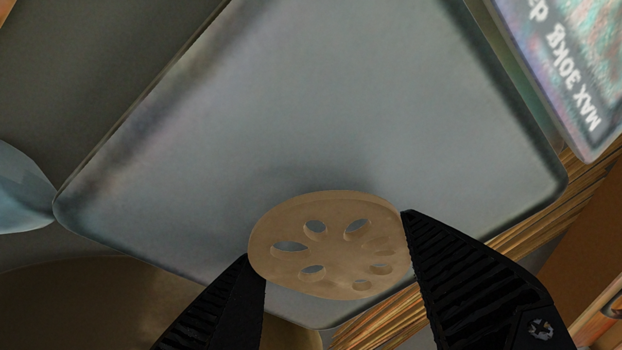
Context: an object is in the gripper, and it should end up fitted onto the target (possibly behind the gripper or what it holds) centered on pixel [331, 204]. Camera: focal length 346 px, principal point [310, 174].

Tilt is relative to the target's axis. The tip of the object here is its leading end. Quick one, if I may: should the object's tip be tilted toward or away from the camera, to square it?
Away
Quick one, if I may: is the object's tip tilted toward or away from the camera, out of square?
Toward
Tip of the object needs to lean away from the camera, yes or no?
Yes
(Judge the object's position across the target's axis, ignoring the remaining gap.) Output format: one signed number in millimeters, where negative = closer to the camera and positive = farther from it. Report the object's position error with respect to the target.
9.4
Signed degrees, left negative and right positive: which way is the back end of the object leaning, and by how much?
-6°
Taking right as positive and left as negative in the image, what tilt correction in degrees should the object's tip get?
-6°
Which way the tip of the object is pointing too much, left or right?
It points too much to the right.
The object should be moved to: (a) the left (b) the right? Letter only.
b
